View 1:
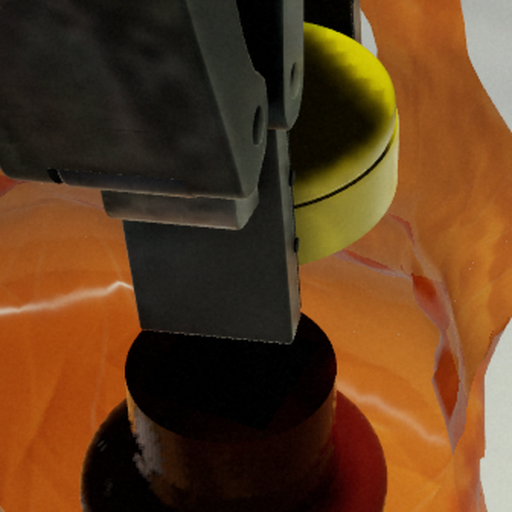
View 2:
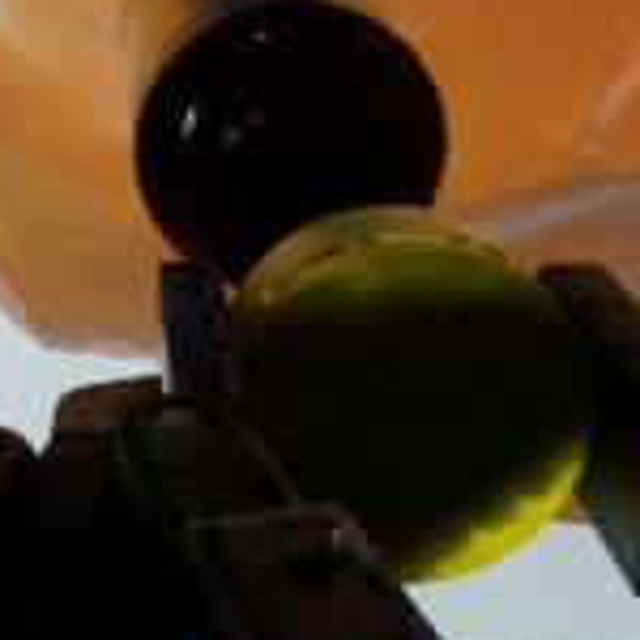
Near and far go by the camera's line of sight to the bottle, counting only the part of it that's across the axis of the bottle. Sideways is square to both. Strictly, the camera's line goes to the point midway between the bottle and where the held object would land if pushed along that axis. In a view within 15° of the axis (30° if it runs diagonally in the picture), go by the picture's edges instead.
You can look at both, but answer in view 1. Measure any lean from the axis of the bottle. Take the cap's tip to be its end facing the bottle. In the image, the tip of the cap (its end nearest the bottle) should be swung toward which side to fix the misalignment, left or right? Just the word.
left
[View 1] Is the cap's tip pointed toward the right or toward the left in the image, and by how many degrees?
Toward the right, 4°
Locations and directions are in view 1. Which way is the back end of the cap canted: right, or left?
It's canted left.
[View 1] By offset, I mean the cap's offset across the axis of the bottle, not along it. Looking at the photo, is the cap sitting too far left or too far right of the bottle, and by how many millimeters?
Too far right, 5 mm
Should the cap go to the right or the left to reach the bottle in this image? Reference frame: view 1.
The left
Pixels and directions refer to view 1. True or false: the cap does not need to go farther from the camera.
True
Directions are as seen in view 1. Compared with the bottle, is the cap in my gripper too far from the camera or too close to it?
It's too far from the camera.
